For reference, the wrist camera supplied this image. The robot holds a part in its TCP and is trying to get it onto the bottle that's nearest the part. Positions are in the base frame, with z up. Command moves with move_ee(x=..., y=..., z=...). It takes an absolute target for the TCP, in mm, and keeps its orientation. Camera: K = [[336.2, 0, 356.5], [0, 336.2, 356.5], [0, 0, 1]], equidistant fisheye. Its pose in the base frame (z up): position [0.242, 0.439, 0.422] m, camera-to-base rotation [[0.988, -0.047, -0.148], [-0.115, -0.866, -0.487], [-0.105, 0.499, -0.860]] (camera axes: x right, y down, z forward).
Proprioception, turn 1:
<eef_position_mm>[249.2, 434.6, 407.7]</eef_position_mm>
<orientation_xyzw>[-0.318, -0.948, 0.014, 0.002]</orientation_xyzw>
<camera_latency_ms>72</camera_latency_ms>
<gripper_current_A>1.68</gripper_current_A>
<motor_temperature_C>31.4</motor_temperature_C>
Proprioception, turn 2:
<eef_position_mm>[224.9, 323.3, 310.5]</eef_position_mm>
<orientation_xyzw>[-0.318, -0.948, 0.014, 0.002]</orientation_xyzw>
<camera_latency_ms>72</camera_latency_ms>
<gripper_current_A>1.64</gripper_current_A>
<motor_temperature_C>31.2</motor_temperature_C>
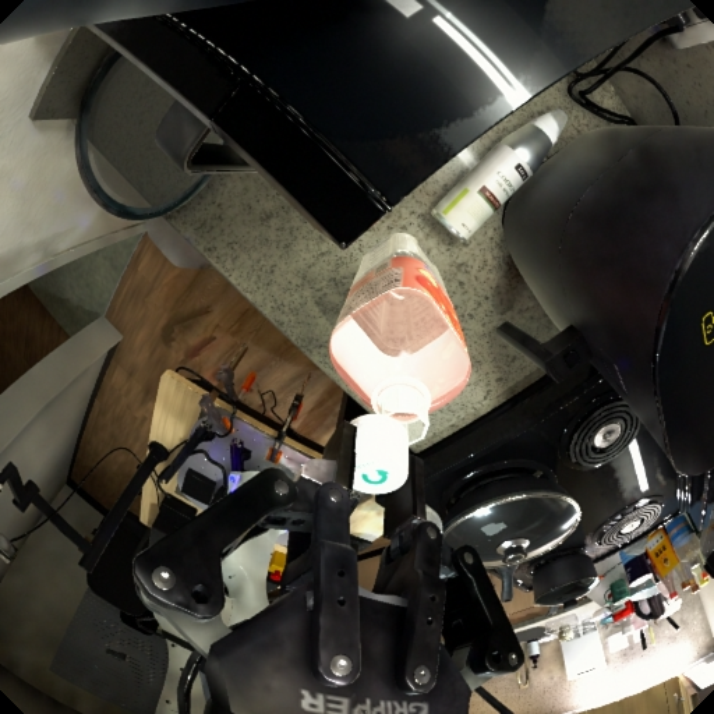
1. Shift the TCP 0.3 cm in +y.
move_ee(x=224.9, y=326.3, z=310.5)
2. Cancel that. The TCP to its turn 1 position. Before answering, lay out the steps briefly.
Now at [224.9, 323.3, 310.5]
Move by [24.3, 111.3, 97.2]
x: 224.9 + 24.3 = 249.2
y: 323.3 + 111.3 = 434.6
z: 310.5 + 97.2 = 407.7
Answer: move_ee(x=249.2, y=434.6, z=407.7)
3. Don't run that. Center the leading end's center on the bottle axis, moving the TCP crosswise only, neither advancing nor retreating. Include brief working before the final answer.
Now at [224.9, 323.3, 310.5]
Move by [13.2, 1.0, 0.0]
x: 224.9 + 13.2 = 238.1
y: 323.3 + 1.0 = 324.3
z: 310.5 + 0.0 = 310.5
Answer: move_ee(x=238.1, y=324.3, z=310.5)
